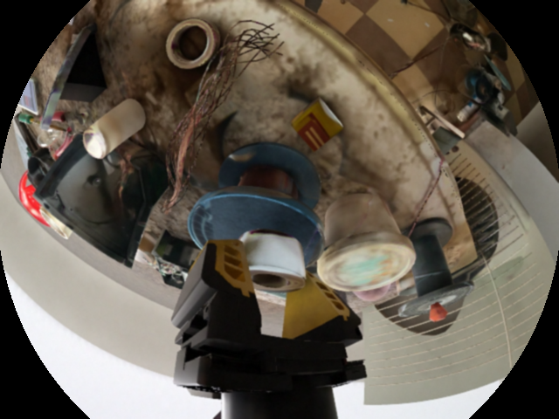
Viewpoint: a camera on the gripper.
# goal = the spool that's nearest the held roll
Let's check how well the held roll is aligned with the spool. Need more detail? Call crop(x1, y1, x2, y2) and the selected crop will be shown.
crop(90, 80, 420, 410)
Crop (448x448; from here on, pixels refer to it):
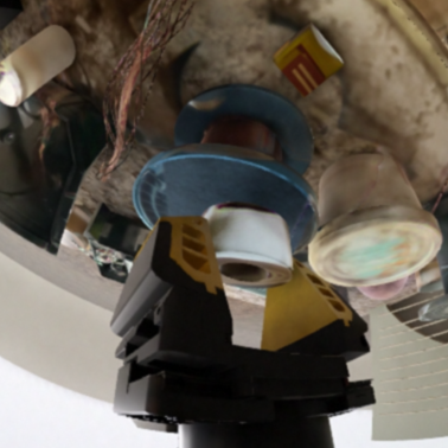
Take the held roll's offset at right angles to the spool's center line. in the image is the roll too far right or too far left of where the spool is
too far right
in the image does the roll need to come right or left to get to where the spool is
left
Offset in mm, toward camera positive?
22 mm
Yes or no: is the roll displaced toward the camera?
Yes
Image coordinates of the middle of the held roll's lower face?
[244, 227]
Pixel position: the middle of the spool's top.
[223, 222]
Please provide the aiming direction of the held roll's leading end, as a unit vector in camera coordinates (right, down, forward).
[0.11, -0.73, 0.68]
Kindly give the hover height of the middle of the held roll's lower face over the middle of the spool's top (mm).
15 mm
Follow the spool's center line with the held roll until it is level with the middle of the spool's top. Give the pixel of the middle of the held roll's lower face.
[247, 208]
